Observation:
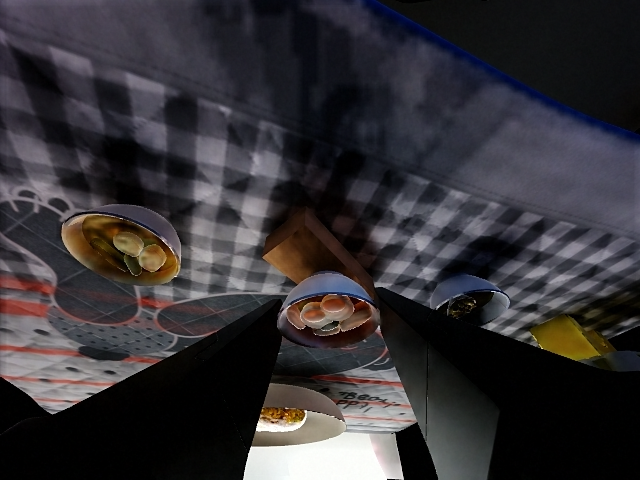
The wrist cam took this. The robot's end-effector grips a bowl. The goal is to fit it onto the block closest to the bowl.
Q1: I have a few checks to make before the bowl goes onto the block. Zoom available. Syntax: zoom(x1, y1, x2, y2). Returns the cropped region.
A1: zoom(200, 170, 420, 390)
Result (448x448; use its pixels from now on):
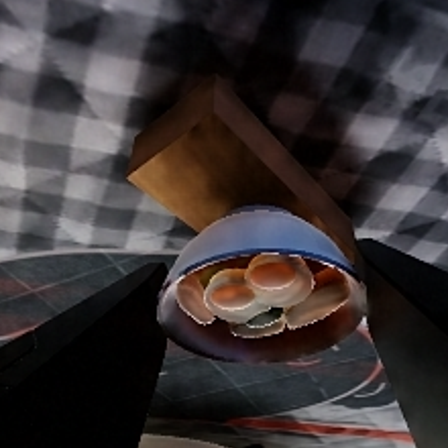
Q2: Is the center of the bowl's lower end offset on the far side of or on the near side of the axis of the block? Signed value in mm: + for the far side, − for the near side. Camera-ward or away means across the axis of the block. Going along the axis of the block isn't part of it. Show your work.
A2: Leading end at x=256, y=235, block at x=255, y=223
Gap along the axis ≈ 6.0 mm
Pushed straight on, it lands at x=255, y=216
Its miss has a component of 7.8 px to the near side
Scale that way ≈ 2.64 px/mm
Offset = 7.8 / 2.64 = 3.0 mm
So: -3.0
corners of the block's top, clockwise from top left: x=116, y=173, x=214, y=112, x=369, y=264, x=283, y=299
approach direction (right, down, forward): [-0.02, -0.66, 0.75]
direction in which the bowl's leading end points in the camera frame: [-0.03, -0.66, 0.75]
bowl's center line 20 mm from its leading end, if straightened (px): x=260, y=315
